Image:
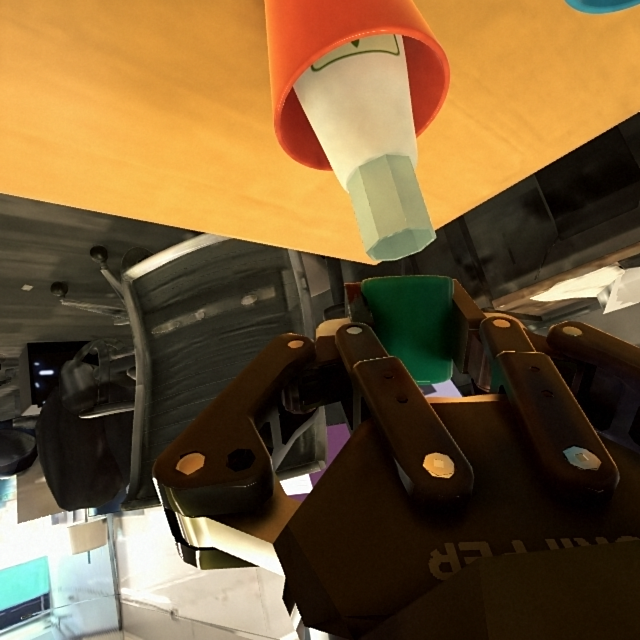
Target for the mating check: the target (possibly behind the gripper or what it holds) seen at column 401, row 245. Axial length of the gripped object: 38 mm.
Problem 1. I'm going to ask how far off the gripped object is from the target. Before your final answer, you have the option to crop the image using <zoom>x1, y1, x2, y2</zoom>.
<zoom>240, 160, 460, 380</zoom>
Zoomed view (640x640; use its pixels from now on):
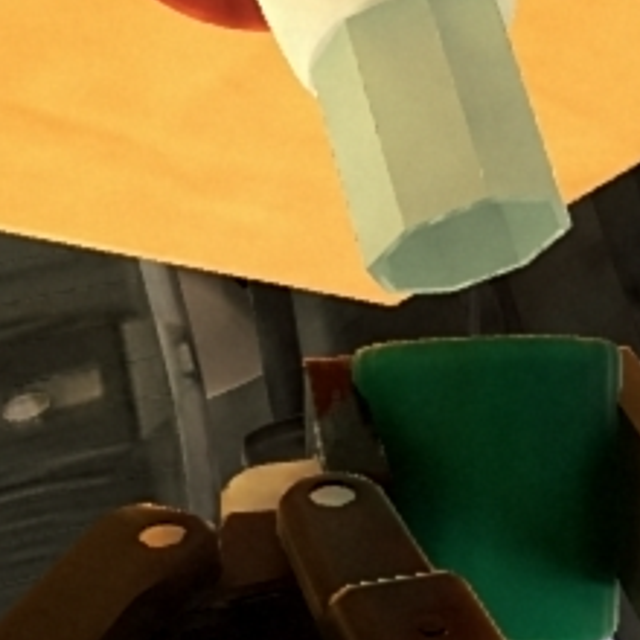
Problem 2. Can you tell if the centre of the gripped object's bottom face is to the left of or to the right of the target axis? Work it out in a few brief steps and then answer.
Leading end at [483, 345], target at [468, 248]
Gap along the axis ≈ 15.0 mm
Pushed straight on, it lands at [452, 244]
Its miss has a component of 14.7 px to the left
Scale that way ≈ 7.55 px/mm
Offset = 14.7 / 7.55 = 1.9 mm
=> Left
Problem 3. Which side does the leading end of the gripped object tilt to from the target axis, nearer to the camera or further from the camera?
Nearer
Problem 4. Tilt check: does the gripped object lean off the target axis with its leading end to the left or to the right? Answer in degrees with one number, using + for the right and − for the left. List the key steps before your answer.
Leading end at [483, 345]
30 mm back along its center line: [485, 572]
If it were straight, that would be at [550, 563]
The difference has a component of 66.3 px to the left
At about 7.93 px/mm, that's 66.3 / 7.93 = 8.4 mm
Its rear end leans asin(8.4 / 30) = 16° that way, so its leading end points to the right
=> +16
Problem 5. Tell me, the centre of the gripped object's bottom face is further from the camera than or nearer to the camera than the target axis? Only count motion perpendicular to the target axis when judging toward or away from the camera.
Nearer
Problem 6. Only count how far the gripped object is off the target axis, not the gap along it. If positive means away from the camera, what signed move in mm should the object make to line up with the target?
+3.4 mm
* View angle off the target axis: 68°
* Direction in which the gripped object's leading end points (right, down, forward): [-0.02, -1.00, -0.03]
